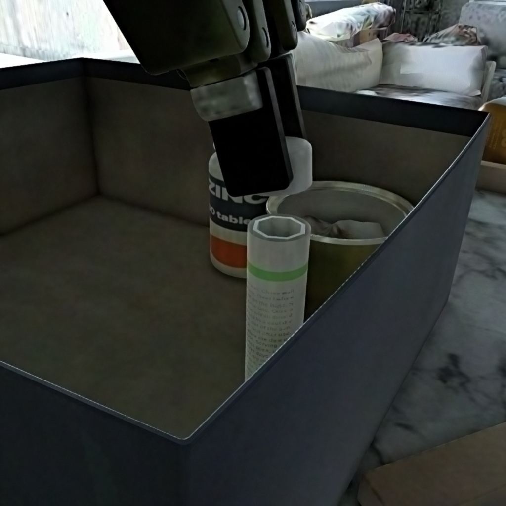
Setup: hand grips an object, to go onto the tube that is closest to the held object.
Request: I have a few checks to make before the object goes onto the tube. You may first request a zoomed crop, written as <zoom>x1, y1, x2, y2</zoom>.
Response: <zoom>230, 160, 350, 280</zoom>
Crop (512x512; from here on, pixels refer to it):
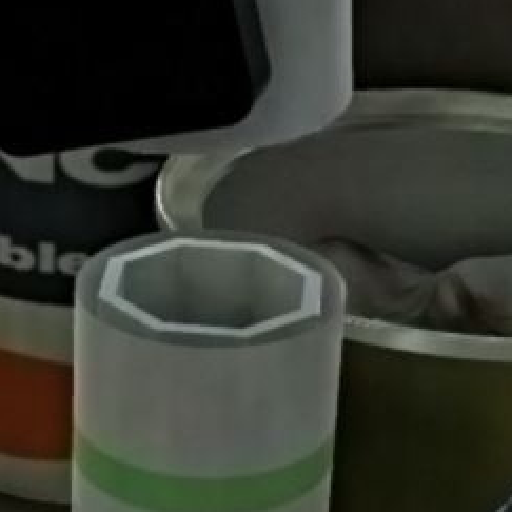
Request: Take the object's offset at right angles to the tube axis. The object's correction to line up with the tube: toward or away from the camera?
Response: Toward
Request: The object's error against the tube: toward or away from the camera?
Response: Away
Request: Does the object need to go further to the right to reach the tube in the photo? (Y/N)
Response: Y
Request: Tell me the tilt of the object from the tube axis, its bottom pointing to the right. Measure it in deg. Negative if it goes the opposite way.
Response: 5.0
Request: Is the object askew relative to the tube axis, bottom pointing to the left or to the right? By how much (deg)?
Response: Right, 5.0°
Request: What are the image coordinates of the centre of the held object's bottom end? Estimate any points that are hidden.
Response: [206, 101]
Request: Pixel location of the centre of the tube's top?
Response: [211, 285]
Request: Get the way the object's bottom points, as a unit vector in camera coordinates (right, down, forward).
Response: [0.06, 0.89, 0.46]
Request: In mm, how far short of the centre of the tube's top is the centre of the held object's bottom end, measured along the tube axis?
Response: 15 mm
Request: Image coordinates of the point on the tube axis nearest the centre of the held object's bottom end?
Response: [219, 113]
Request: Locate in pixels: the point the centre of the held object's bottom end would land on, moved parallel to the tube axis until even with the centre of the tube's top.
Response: [198, 271]
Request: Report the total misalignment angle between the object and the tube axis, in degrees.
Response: 5.0°
